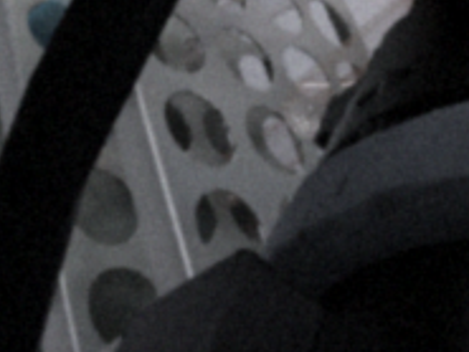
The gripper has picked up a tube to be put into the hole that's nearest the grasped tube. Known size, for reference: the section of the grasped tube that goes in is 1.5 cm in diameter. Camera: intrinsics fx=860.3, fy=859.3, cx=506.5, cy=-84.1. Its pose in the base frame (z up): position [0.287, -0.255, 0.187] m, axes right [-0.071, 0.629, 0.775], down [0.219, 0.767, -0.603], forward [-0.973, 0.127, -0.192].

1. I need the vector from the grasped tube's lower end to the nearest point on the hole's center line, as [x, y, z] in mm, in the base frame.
[5.4, -0.6, 0.0]
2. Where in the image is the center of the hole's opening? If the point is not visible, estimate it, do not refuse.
(276, 140)
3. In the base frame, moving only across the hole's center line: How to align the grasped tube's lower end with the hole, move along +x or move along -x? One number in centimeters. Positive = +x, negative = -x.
0.54
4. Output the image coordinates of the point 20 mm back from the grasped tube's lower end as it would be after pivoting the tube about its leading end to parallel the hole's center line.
(355, 77)
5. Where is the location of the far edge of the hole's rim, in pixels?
(293, 127)
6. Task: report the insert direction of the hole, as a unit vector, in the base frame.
[0.00, 0.00, -1.00]
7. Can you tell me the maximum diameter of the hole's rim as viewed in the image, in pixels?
79 px
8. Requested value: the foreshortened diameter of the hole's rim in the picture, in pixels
44 px
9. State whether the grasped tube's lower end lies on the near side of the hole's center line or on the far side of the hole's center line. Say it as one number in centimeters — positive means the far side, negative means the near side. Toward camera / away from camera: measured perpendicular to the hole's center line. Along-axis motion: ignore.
0.54
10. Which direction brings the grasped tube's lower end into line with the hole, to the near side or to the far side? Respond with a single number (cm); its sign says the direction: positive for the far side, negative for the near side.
-0.54
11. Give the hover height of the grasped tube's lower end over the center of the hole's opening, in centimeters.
0.24 cm
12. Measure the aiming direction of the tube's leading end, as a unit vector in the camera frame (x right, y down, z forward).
[-0.76, 0.63, 0.18]
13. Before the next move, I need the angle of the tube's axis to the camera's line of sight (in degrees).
61°
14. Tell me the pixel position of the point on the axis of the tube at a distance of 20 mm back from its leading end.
(354, 75)
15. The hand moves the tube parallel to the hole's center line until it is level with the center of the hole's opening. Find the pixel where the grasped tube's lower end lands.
(285, 130)
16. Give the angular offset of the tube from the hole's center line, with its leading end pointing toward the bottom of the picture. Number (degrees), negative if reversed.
2
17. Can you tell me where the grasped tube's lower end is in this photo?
(292, 125)
